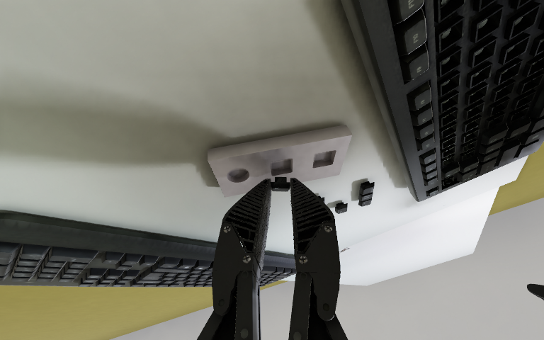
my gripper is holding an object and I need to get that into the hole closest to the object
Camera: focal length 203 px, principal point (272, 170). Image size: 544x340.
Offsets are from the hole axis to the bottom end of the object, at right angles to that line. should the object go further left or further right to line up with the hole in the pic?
further right

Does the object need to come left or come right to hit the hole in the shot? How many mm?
Right, 3.6 mm

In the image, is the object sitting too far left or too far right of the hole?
Left

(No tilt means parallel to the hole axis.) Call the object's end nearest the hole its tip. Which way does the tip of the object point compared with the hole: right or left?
Right

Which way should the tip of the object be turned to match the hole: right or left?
Left

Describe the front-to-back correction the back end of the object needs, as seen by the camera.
Leaning toward the camera

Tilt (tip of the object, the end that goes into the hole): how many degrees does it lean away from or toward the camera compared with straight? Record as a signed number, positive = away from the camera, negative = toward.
-20°
